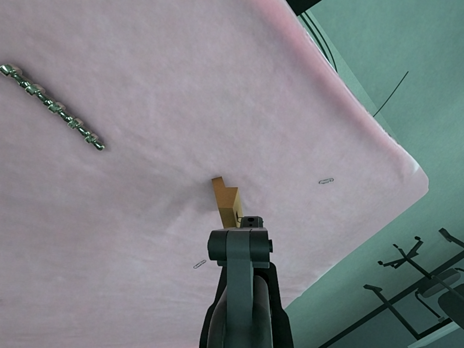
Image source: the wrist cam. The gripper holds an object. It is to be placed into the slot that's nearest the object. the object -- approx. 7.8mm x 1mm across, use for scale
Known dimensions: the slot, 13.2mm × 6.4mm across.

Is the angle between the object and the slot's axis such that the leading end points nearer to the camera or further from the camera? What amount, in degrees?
Unclear from this view: probably between 28° nearer and 7° further. A closer look or another angle would help.

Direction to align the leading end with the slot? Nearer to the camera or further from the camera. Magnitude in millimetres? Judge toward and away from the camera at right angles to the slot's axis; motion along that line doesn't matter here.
Hard to tell from this view: somewhere between 1.0 mm nearer and 21.0 mm further. I'd look again from closer, or from another side.

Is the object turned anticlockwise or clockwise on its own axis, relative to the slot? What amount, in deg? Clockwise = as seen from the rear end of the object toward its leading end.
Unclear from this view: somewhere between 23° clockwise and 39° anticlockwise. I'd look again from closer, or from another side.

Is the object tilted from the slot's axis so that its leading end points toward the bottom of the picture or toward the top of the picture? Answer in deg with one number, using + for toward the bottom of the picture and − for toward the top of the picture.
-1
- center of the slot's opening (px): [237, 216]
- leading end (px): [236, 219]
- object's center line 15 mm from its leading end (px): [250, 220]
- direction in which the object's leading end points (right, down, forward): [-0.97, 0.03, 0.25]
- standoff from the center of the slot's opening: 1.1 mm
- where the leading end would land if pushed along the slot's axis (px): [235, 219]
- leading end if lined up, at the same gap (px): [238, 216]
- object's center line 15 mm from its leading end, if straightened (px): [250, 220]
